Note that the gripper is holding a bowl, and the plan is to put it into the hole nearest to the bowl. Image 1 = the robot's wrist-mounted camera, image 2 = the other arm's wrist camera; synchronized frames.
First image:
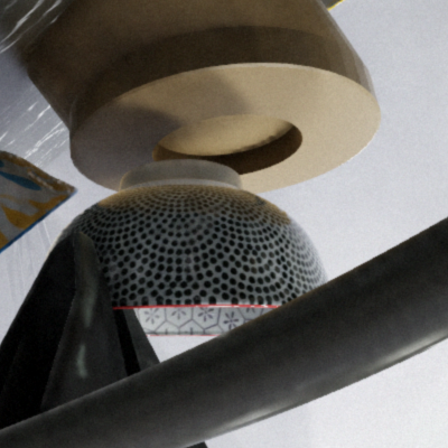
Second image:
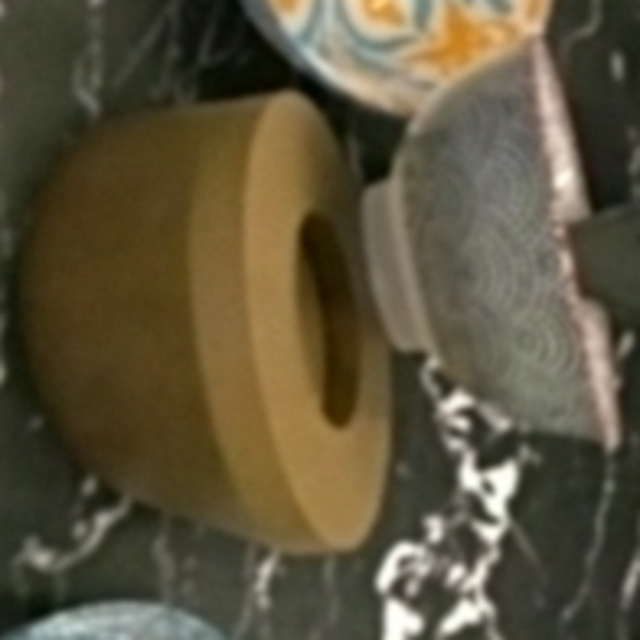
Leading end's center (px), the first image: [181, 181]
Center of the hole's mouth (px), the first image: [227, 150]
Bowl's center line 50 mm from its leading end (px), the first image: [182, 305]
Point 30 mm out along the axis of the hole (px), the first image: [237, 218]
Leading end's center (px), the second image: [385, 268]
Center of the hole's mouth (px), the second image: [328, 319]
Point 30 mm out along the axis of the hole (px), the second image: [431, 307]
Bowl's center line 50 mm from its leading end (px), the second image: [553, 239]
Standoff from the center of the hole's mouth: 13.9 mm
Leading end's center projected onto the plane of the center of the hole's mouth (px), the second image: [339, 274]
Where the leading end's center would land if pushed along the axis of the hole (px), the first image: [177, 149]

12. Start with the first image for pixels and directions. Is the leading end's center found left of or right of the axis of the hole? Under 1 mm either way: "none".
Left

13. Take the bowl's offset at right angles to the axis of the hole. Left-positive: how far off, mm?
20.8 mm

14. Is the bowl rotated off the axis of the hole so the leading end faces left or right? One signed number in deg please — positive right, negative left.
4

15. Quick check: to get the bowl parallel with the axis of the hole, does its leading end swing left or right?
Left

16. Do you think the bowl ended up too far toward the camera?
Yes

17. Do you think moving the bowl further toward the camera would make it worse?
Yes

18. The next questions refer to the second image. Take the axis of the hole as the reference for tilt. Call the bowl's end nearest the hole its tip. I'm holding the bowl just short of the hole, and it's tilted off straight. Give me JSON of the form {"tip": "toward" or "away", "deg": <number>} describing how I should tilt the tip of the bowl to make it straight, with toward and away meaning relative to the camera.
{"tip": "away", "deg": 3}

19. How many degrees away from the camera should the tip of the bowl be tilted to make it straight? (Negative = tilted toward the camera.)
3°
